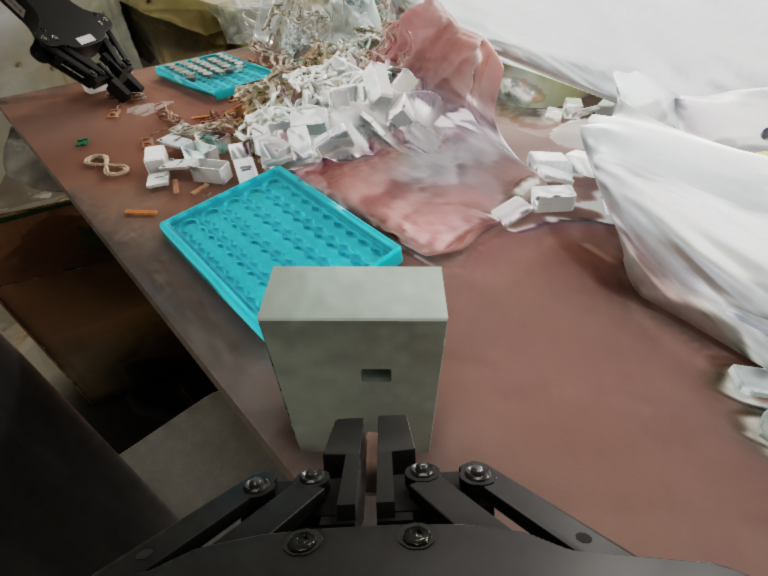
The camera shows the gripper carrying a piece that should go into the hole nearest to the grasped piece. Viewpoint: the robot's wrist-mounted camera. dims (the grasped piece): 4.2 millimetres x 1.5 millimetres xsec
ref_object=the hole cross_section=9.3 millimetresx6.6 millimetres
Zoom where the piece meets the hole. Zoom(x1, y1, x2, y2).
zoom(270, 310, 520, 560)
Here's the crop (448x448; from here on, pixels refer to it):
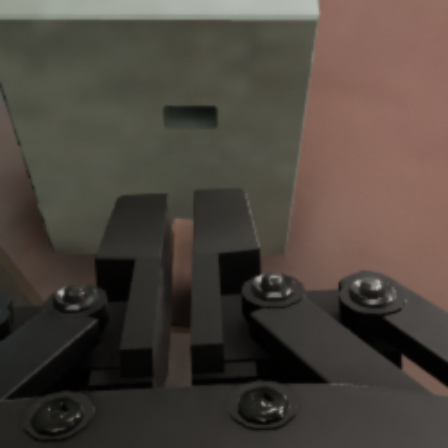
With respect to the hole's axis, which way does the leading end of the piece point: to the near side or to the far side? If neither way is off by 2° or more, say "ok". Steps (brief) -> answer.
If it were straight, the piece would be seen about 62° from end-on
It's seen about 40° from end-on
Its tail end leans 62 - 40 = 22° to the near side, so its leading end points to the far side
Final answer: Far side
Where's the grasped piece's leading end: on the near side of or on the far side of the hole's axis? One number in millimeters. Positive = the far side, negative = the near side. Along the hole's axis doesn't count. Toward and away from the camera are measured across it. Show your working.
Leading end at (185, 221), hole at (190, 117)
Gap along the axis ≈ 15.2 mm
Pushed straight in, it lands at (188, 141)
Its miss has a component of 24.2 px to the far side
Scale that way ≈ 3.3 px/mm
Offset = 24.2 / 3.3 = 7.3 mm
Final answer: 7.3
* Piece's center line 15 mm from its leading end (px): (184, 292)
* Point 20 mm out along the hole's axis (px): (187, 228)
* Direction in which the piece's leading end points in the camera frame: [-0.01, -0.35, 0.93]
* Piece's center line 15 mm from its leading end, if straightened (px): (182, 317)
